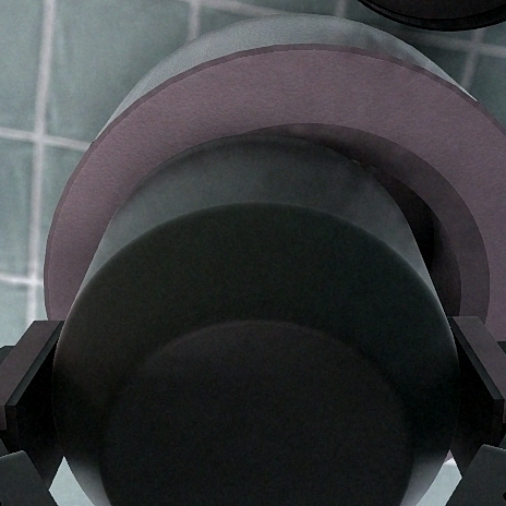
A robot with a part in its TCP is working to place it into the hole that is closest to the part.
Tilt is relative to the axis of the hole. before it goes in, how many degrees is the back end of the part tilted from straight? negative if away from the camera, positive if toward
+6°

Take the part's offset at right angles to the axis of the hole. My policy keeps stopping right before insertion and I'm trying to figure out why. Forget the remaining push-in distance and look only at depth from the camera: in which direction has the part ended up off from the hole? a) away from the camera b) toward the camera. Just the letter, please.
b

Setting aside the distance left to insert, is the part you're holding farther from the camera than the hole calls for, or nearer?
Nearer

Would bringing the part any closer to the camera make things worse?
Yes

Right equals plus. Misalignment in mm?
-10.5 mm

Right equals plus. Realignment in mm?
10.5 mm

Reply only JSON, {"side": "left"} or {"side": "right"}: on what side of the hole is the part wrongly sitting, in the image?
{"side": "left"}
